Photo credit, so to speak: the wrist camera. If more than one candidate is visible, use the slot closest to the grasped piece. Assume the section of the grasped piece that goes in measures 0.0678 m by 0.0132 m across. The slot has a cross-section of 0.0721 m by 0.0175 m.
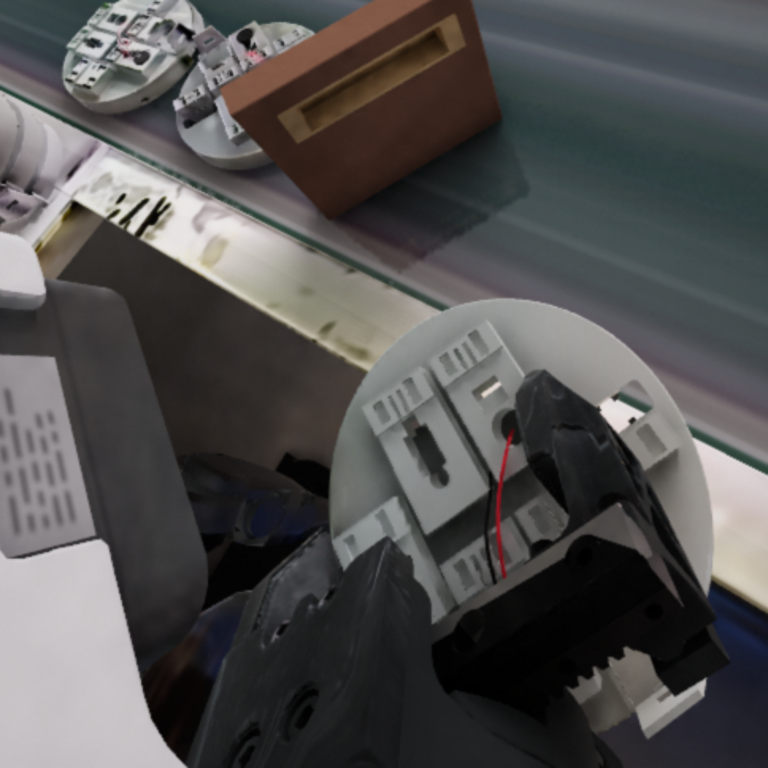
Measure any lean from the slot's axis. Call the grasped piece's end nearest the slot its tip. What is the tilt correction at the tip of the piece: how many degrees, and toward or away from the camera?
4° away from the camera

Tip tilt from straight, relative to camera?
4° toward the camera.

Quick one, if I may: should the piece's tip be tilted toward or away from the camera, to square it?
Away

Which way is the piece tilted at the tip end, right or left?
Left

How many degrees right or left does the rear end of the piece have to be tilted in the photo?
3° left.

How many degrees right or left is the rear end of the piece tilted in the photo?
3° right.

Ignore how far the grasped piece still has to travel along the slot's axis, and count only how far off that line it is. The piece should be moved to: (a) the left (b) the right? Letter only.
b
